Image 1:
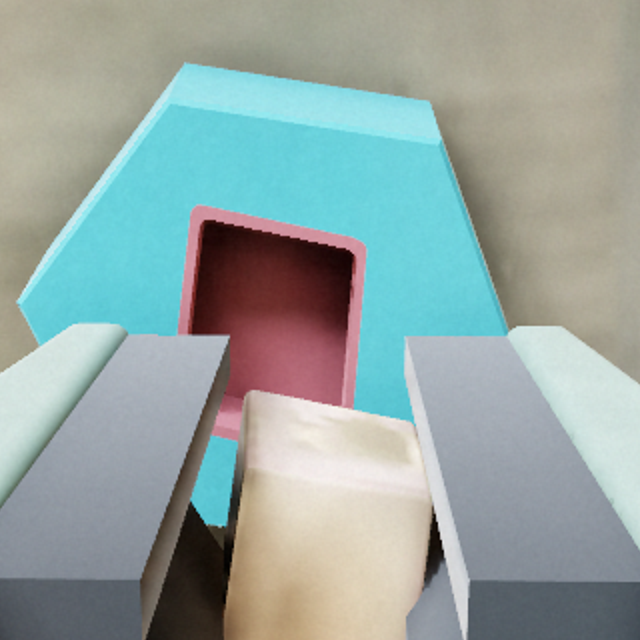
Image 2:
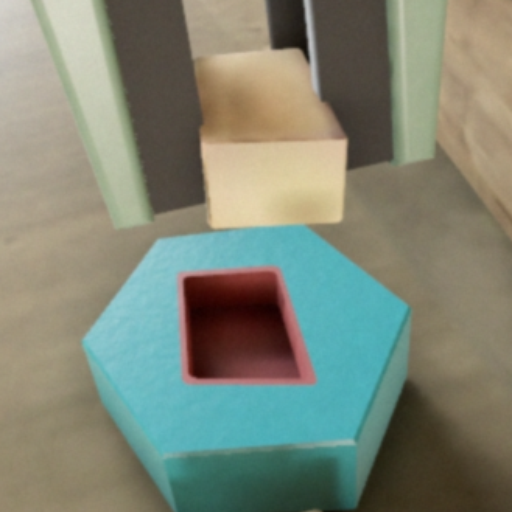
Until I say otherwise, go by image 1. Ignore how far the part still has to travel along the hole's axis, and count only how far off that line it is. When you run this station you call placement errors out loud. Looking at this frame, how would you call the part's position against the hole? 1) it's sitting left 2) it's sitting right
2
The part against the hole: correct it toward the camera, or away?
toward the camera
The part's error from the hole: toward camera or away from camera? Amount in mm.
Away from camera, 3.0 mm.
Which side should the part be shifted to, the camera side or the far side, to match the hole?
The camera side, 3.0 mm.
